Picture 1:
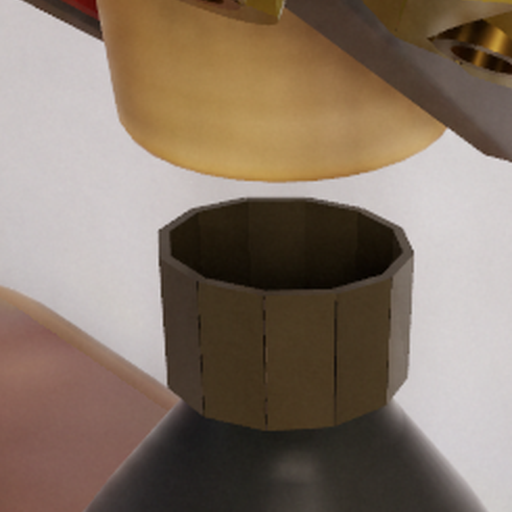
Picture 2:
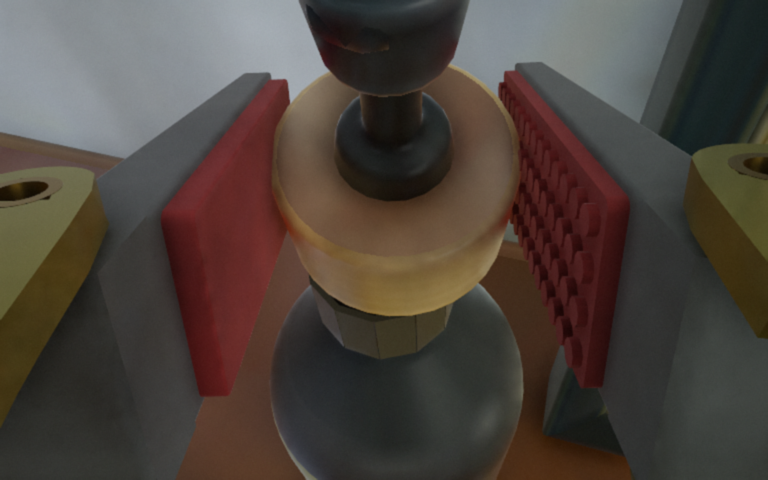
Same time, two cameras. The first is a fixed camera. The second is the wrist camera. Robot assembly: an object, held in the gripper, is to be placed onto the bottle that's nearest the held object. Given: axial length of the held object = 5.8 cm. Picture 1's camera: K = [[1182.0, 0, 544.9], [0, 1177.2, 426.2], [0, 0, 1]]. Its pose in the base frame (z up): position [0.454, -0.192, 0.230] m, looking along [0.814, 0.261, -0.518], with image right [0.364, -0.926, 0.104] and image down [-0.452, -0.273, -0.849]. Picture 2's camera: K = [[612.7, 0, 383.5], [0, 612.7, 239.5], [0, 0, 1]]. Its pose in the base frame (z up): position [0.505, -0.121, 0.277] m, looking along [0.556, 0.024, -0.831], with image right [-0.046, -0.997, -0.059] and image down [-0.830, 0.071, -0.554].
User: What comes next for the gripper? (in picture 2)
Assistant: Tilt the object's upper end 8° away from the camera, pivoting on its bottom. Shift the object 3.9 mm left and 5.2 mm away from the camera. Then guide it straight on.
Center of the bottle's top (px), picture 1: (286, 241)
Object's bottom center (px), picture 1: (291, 109)
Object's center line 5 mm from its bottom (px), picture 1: (288, 67)
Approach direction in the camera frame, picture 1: [-0.10, 0.85, 0.52]
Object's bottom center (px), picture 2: (397, 218)
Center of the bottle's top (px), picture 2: (380, 252)
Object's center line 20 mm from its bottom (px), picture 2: (394, 156)
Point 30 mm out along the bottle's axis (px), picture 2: (369, 156)
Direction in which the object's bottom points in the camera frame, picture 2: [0.05, 0.43, 0.90]
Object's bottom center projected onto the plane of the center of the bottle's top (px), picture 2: (401, 272)
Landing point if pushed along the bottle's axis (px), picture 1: (292, 262)
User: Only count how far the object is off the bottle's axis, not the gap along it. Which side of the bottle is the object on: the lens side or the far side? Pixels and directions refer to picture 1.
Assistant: the lens side
